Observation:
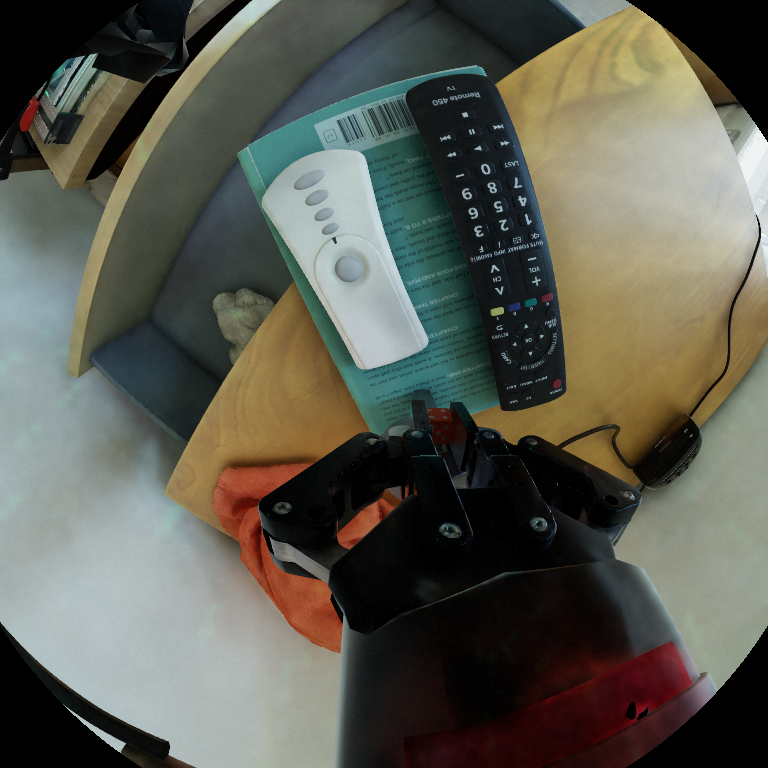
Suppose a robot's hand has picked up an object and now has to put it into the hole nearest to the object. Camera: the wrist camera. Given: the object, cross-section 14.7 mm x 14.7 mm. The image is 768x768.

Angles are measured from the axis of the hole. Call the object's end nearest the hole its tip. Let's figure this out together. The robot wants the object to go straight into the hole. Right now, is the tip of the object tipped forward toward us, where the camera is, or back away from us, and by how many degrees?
Forward toward us, 6 degrees.
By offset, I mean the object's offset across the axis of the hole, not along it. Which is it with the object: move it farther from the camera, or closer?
Move it closer to the camera, 1.8 mm.
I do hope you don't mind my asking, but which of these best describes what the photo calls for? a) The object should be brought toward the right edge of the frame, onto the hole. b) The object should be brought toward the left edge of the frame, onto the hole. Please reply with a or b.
b
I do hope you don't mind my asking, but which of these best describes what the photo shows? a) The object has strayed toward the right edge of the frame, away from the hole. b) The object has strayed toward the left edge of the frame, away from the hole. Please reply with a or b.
a
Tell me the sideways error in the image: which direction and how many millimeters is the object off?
Right, 2.0 mm
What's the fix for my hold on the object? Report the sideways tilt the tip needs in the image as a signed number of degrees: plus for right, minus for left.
4°
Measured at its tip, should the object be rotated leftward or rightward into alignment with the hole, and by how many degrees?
Rightward, 4°
